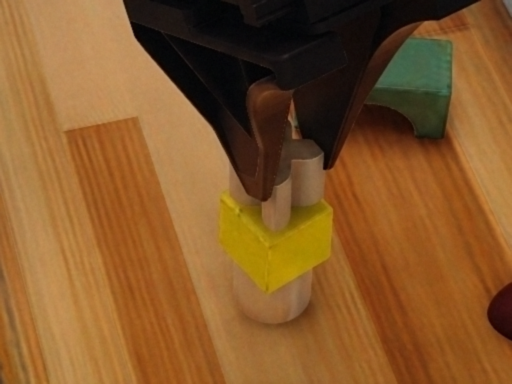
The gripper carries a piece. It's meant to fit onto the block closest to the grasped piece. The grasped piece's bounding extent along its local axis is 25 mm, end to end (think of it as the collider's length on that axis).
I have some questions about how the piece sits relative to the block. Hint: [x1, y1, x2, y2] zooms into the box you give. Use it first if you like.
[150, 110, 350, 310]
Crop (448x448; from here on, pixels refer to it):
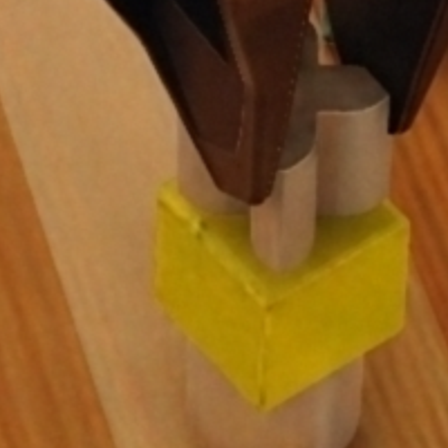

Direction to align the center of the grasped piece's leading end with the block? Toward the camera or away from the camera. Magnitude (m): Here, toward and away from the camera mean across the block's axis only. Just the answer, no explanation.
Away, 0.0006 m

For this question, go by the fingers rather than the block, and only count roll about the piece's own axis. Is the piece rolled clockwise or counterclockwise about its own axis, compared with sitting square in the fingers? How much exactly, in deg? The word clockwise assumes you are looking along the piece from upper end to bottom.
Counterclockwise, 11°

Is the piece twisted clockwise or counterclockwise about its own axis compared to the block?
Counterclockwise

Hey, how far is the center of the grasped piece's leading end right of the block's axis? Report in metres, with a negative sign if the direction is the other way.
0.0000

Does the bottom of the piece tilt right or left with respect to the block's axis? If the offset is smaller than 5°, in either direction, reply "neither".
neither

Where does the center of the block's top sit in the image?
(283, 201)

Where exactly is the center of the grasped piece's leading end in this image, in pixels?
(283, 192)

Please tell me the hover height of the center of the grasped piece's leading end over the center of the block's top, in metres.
0.0031 m

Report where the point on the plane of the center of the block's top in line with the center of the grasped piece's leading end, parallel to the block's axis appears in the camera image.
(283, 204)

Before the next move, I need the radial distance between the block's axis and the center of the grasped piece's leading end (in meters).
0.0006 m
